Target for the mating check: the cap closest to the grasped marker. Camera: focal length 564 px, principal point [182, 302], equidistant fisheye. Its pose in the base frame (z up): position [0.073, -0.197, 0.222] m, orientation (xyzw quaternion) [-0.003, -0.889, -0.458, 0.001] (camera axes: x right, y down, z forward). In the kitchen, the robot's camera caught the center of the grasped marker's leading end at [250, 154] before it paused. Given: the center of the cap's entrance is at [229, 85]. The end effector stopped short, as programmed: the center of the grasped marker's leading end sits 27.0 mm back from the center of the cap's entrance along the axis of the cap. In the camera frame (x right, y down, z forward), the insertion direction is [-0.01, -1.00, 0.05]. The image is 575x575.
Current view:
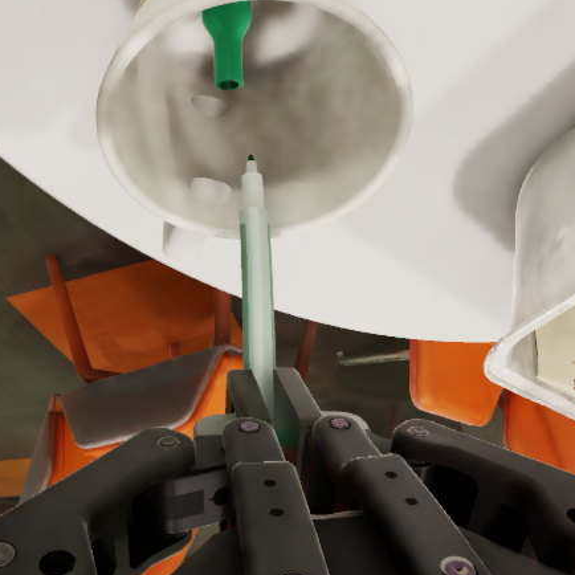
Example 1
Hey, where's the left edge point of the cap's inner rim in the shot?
[218, 85]

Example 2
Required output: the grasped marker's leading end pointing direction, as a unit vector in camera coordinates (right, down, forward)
[-0.01, -0.98, 0.21]

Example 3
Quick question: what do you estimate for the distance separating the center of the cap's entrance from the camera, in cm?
20.7 cm

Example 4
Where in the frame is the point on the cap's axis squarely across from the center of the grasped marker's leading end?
[231, 155]

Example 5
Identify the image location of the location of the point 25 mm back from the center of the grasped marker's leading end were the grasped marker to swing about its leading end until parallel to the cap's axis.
[252, 225]

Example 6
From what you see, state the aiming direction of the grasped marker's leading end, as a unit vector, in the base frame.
[0.00, -0.40, -0.92]

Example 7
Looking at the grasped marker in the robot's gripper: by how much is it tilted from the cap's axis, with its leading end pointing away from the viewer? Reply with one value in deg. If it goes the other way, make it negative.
8.9

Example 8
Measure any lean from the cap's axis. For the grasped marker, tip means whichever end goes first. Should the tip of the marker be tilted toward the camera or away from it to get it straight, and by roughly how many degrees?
Toward the camera, 8.9°

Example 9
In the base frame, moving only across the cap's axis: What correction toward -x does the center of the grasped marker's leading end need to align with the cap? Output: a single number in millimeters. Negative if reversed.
-7

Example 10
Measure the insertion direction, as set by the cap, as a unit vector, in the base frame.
[0.00, -0.54, -0.84]
